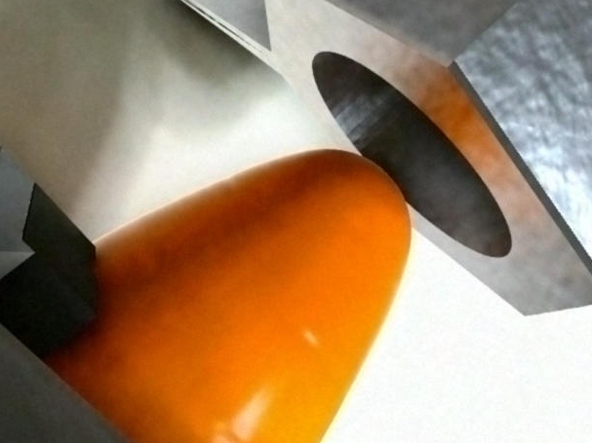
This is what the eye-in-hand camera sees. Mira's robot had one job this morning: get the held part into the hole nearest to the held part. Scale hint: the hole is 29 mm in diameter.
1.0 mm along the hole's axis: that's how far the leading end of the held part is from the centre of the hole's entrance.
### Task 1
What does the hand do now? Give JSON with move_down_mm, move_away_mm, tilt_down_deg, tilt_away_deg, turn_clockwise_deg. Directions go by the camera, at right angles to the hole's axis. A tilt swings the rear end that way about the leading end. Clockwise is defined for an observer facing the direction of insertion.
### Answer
{"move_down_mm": -0.3, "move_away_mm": -7.9, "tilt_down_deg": 0, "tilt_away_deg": -1, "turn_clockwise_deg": 0}

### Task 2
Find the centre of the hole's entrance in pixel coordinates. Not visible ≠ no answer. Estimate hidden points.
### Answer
(404, 156)

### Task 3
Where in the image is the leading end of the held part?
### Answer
(387, 176)

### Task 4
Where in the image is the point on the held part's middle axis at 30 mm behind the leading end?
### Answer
(191, 357)

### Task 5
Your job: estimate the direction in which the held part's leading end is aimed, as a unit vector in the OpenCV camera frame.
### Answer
[0.74, -0.65, 0.18]

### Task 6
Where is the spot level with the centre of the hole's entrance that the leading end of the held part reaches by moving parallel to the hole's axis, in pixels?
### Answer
(393, 171)
